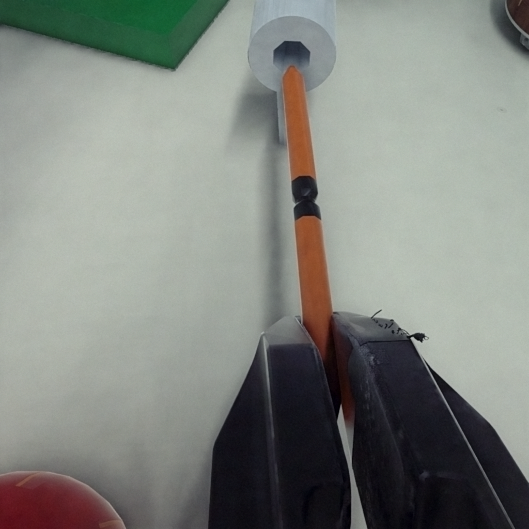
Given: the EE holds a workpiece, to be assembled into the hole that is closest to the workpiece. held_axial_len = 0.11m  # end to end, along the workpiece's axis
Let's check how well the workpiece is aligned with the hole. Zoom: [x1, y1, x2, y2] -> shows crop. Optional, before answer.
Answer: [220, 20, 360, 160]
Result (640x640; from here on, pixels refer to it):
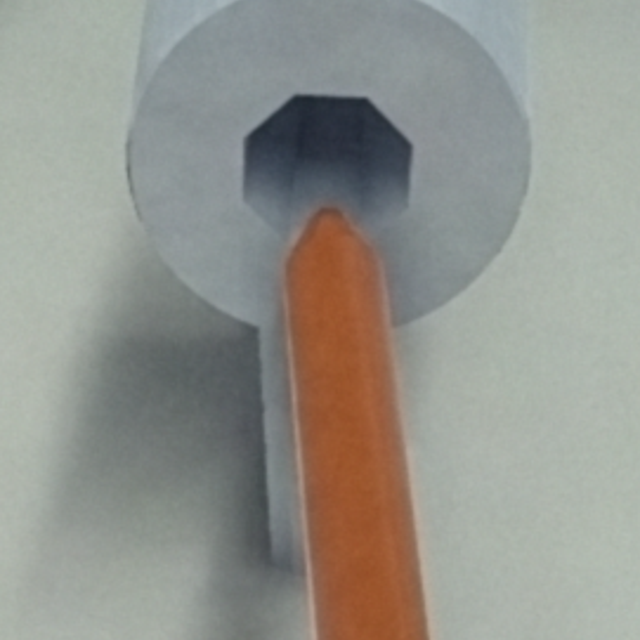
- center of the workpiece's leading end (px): (327, 223)
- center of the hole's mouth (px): (326, 173)
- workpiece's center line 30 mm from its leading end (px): (358, 525)
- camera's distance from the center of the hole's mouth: 15.8 cm
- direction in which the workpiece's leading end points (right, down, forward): [-0.03, -0.84, 0.54]

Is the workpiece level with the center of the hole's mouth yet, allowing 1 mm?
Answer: yes
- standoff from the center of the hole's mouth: 0.4 mm
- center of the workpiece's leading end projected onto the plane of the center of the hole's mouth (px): (327, 219)
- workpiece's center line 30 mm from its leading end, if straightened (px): (306, 532)

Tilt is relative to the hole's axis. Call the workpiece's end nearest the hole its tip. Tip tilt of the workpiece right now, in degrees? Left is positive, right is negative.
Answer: +6°

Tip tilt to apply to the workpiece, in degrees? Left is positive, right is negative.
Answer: -6°

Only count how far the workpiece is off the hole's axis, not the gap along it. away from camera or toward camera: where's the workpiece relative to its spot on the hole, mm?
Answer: away from camera, 3.6 mm

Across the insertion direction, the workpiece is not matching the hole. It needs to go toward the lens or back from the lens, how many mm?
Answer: Toward the lens, 3.6 mm.

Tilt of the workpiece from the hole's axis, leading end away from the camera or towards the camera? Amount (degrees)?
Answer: away, 1 deg
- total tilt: 6 deg
